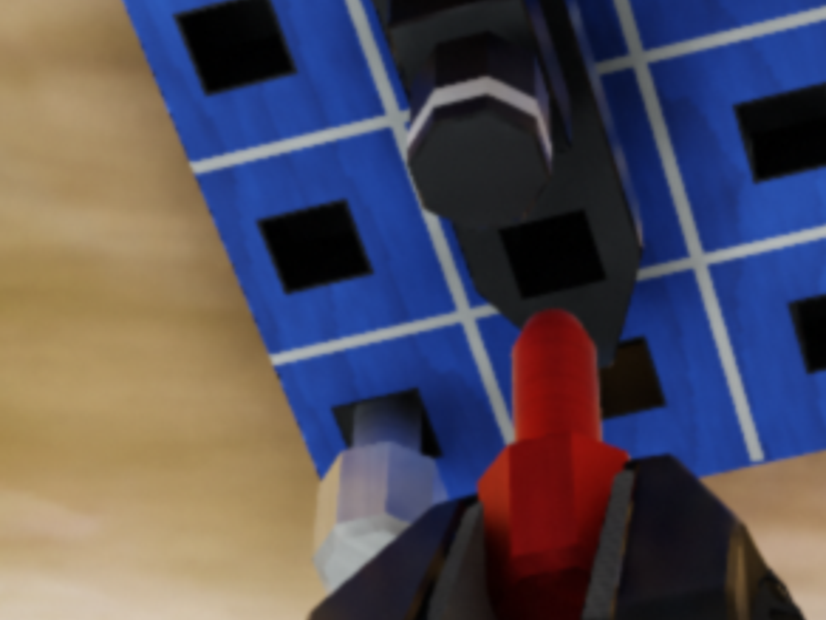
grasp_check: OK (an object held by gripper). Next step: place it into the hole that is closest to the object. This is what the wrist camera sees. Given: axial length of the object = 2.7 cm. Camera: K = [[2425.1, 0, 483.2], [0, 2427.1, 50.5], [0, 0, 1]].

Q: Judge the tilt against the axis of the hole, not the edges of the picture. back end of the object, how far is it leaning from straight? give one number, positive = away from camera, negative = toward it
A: +9°
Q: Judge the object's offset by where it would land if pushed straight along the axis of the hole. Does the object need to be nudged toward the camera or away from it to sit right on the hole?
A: Away from it
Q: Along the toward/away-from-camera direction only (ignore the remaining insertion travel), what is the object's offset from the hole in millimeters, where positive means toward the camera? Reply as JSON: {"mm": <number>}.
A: {"mm": 8.0}
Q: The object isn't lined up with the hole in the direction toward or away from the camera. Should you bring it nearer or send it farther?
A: Farther
